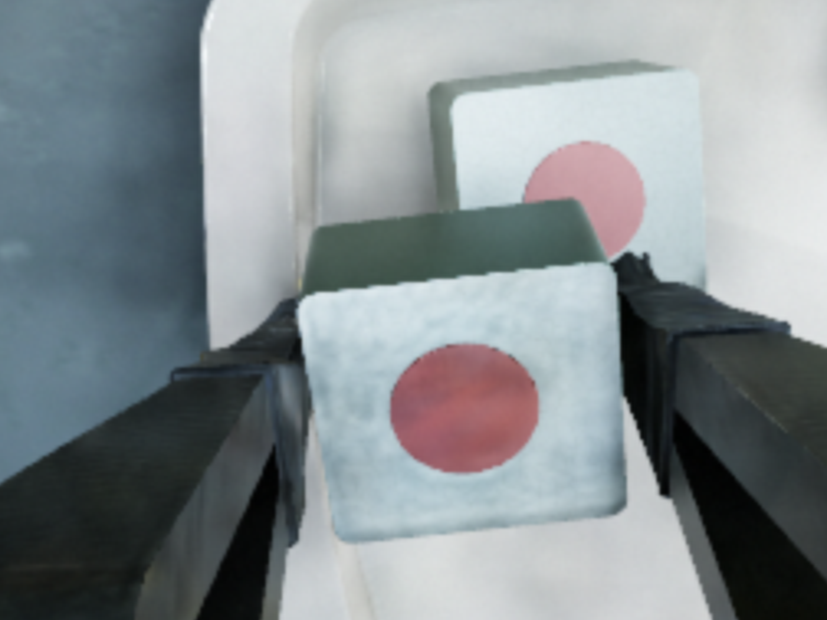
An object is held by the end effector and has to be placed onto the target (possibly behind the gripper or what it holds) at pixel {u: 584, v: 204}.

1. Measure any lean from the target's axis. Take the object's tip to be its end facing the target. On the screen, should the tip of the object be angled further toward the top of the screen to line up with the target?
No
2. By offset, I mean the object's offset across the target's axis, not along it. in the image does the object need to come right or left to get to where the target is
right
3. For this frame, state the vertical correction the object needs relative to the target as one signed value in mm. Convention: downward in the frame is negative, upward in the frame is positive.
+16 mm
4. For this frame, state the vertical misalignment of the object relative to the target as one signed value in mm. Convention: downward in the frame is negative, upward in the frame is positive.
-16 mm
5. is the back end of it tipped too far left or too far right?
left
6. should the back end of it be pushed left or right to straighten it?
right
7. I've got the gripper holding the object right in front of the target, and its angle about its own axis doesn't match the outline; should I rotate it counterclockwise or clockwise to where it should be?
Rotate it 1.9° clockwise.
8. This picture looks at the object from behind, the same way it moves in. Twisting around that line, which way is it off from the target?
Counterclockwise.
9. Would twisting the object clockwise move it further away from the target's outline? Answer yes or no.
No
